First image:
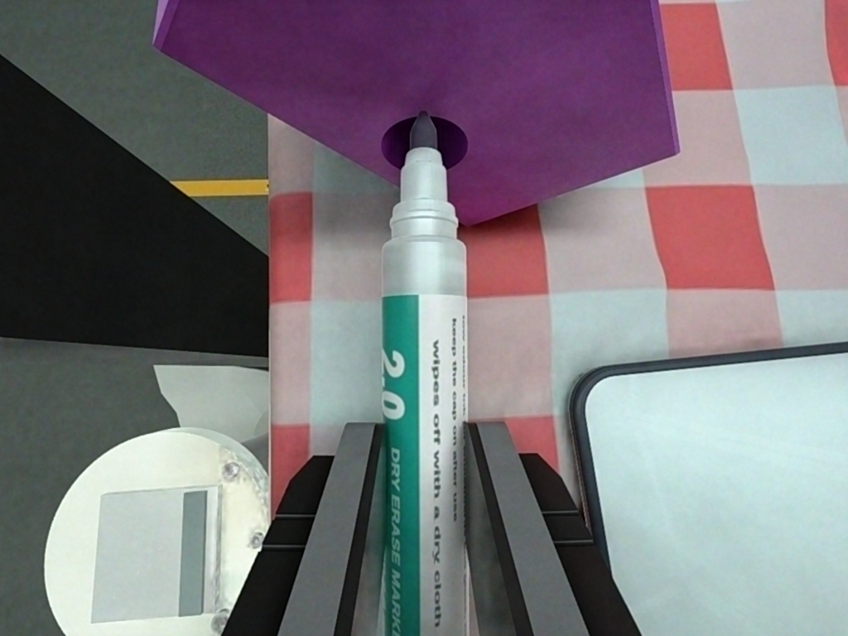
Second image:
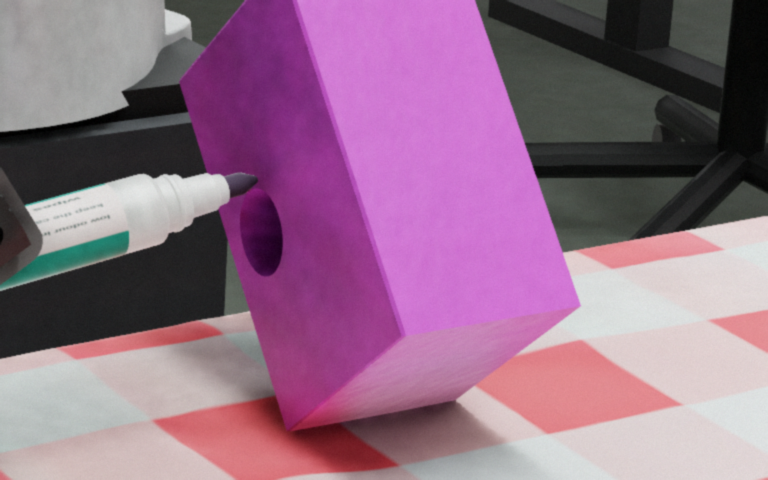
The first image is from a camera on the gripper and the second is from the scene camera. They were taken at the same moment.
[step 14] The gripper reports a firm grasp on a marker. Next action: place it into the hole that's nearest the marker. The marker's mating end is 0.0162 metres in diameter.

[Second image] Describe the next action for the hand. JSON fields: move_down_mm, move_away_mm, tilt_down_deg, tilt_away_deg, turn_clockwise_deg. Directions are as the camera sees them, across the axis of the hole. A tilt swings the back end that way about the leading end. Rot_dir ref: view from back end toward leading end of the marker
{"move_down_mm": 12.2, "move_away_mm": 4.4, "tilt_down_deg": -8, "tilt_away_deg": -3, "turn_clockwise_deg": 0}
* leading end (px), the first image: (423, 111)
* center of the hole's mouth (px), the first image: (424, 148)
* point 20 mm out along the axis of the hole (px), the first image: (425, 229)
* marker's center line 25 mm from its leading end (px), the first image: (424, 240)
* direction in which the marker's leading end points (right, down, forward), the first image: [0.00, -1.00, 0.01]
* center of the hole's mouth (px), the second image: (261, 232)
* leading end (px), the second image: (256, 179)
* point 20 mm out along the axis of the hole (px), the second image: (182, 243)
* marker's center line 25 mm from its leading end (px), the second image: (157, 206)
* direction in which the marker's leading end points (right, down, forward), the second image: [0.86, -0.26, 0.45]
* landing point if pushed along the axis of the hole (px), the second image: (262, 178)
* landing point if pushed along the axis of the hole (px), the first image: (423, 105)

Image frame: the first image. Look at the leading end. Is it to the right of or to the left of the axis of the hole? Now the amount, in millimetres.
left, 0.1 mm
